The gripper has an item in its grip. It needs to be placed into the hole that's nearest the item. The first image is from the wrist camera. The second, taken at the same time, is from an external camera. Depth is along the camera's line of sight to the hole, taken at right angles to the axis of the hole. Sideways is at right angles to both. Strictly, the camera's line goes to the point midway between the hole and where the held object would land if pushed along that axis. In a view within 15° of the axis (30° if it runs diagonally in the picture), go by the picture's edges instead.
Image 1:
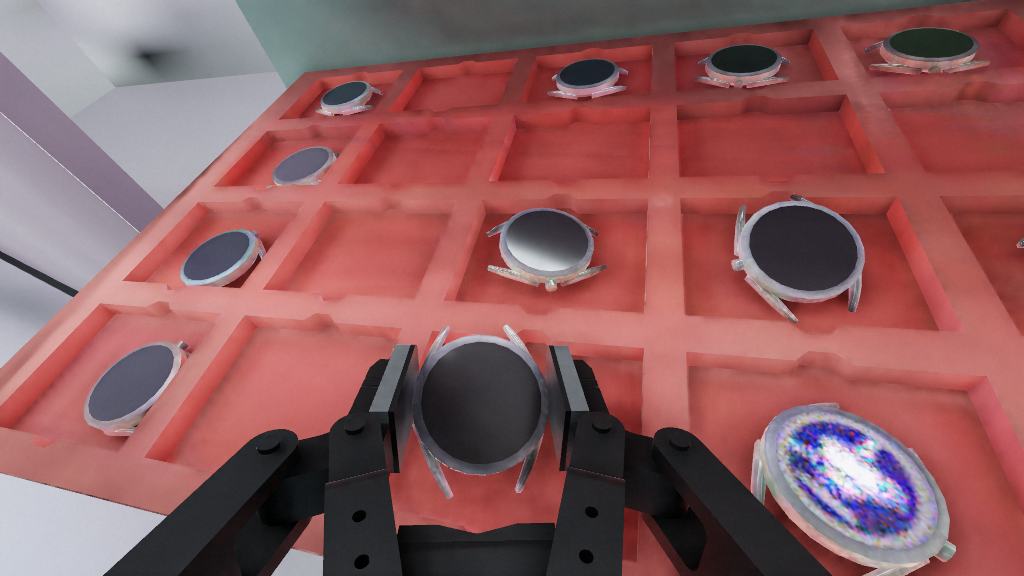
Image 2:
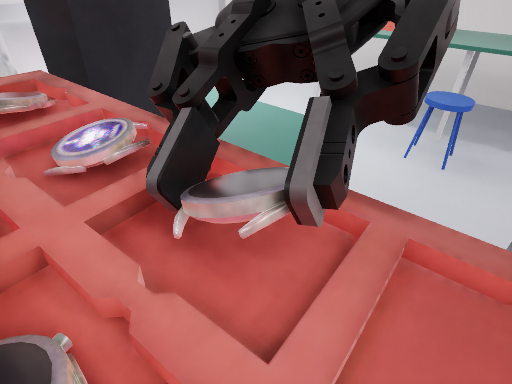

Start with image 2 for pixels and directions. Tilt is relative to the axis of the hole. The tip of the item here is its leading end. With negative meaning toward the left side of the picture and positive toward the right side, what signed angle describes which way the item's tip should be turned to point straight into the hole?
-10°
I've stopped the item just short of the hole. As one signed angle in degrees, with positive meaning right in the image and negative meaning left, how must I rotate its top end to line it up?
10°
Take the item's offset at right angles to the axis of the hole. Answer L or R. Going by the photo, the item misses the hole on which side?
R
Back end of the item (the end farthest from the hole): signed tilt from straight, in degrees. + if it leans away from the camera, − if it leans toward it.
22°
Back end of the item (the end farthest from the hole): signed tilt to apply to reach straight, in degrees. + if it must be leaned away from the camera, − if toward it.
-22°
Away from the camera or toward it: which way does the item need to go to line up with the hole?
away
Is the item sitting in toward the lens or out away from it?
in
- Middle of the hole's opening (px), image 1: (513, 421)
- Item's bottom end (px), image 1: (479, 405)
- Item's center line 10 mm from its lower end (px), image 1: (482, 399)
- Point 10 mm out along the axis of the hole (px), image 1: (508, 410)
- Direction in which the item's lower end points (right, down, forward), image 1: [-0.15, 0.42, 0.89]
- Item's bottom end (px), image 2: (248, 208)
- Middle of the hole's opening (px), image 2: (228, 222)
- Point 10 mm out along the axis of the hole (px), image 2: (228, 202)
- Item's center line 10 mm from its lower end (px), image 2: (243, 182)
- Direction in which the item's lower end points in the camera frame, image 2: [0.17, 0.95, 0.24]
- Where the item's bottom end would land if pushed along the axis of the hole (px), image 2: (248, 232)
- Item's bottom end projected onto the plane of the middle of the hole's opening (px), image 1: (487, 418)
